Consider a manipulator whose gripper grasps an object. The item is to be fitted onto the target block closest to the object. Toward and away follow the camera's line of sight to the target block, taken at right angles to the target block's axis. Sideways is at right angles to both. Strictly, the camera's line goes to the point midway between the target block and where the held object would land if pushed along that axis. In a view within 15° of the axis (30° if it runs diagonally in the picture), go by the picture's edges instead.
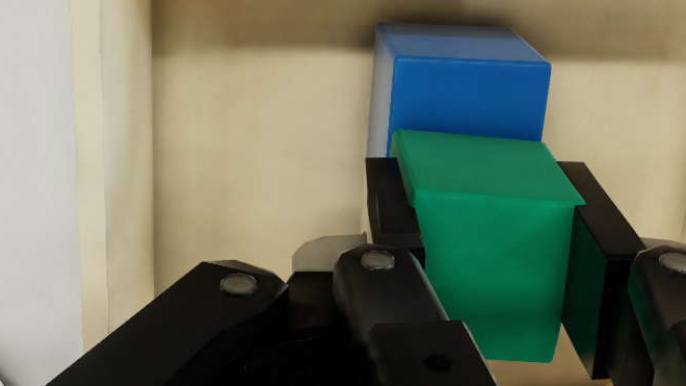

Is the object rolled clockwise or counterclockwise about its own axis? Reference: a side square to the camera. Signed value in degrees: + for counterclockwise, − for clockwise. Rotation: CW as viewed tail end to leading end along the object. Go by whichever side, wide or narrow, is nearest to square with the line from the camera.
-29
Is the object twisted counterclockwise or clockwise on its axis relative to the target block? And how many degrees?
Clockwise, 3°
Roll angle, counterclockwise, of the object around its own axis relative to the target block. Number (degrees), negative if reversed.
-3
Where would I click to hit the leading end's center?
[457, 208]
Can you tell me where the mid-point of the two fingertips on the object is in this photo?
[469, 208]
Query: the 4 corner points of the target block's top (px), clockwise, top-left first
[393, 56], [554, 63], [515, 348], [370, 346]
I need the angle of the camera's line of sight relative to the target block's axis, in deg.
26°
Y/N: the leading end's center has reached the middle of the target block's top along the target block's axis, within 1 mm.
Yes
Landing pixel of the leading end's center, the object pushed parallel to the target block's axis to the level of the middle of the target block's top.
[457, 207]
